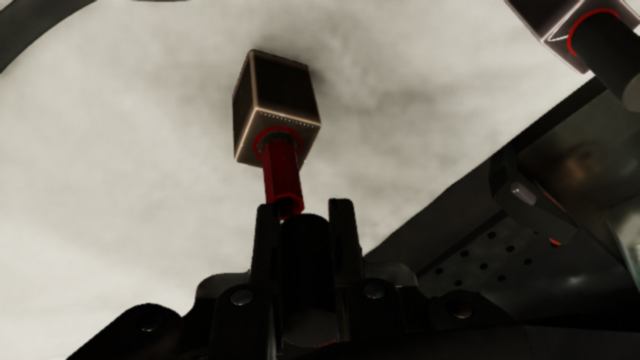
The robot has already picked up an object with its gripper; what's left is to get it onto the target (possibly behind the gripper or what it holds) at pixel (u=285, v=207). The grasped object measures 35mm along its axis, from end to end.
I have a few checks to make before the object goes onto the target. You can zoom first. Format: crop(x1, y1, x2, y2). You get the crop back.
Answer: crop(140, 80, 390, 330)
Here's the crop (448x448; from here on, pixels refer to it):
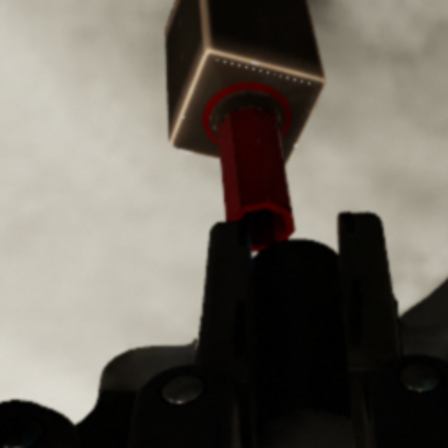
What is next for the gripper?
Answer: Tilt the object's tail end 3° right, pivoting on its leading end. Move the object 5 mm left and 3 mm farther from the camera. Then guide it straight on.
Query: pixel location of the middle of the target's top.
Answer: [261, 227]
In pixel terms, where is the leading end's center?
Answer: [295, 273]
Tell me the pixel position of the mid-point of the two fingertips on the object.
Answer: [298, 275]
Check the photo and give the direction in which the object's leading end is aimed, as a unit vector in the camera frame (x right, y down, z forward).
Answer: [-0.07, -0.64, 0.76]
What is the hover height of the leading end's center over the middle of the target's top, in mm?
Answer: 15
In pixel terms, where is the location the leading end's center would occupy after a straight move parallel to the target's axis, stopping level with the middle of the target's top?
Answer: [285, 212]
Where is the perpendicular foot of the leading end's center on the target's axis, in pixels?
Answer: [268, 289]
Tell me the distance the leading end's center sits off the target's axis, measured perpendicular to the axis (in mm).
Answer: 6
